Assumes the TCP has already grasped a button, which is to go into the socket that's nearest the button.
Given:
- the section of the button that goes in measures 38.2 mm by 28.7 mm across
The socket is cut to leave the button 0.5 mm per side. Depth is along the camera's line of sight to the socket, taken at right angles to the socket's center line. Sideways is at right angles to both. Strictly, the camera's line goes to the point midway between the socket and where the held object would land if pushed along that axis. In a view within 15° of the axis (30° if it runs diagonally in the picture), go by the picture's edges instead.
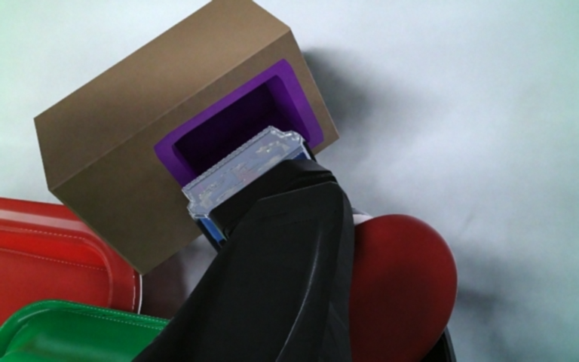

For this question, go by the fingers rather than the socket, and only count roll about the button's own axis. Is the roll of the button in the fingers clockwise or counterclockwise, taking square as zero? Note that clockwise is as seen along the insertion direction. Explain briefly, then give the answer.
Across its leading end, its midline runs from (205, 223) to (291, 160)
Square in the fingers, that would run from (209, 227) to (287, 155)
So it's rolled about 7° clockwise
Answer: clockwise
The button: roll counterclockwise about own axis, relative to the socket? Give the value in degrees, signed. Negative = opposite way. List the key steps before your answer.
Across its leading end, its midline runs from (205, 223) to (291, 160)
Matched to the socket, that would run from (206, 224) to (290, 158)
So it's rolled about 2° clockwise
Answer: -2
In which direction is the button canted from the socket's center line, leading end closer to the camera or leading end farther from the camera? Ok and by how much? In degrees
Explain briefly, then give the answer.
Leading end at (249, 191)
50 mm back along its center line: (328, 261)
If it were straight, that would be at (327, 301)
The difference has a component of 26.3 px closer to the camera
At about 2.55 px/mm, that's 26.3 / 2.55 = 10.3 mm
Its back end leans asin(10.3 / 50) = 12° that way, so its leading end points farther from the camera
Answer: farther, 12 deg
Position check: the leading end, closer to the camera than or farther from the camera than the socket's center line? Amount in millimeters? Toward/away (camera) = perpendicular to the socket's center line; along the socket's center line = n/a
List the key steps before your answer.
Leading end at (249, 191), socket at (245, 142)
Gap along the axis ≈ 9.3 mm
Pushed straight in, it lands at (238, 175)
Its miss has a component of 22.0 px farther from the camera
Scale that way ≈ 2.49 px/mm
Offset = 22.0 / 2.49 = 8.8 mm
Answer: farther, 8.8 mm
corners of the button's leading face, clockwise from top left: (180, 189), (270, 124), (309, 192), (228, 254)
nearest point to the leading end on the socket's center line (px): (256, 157)
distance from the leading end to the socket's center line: 11.9 mm
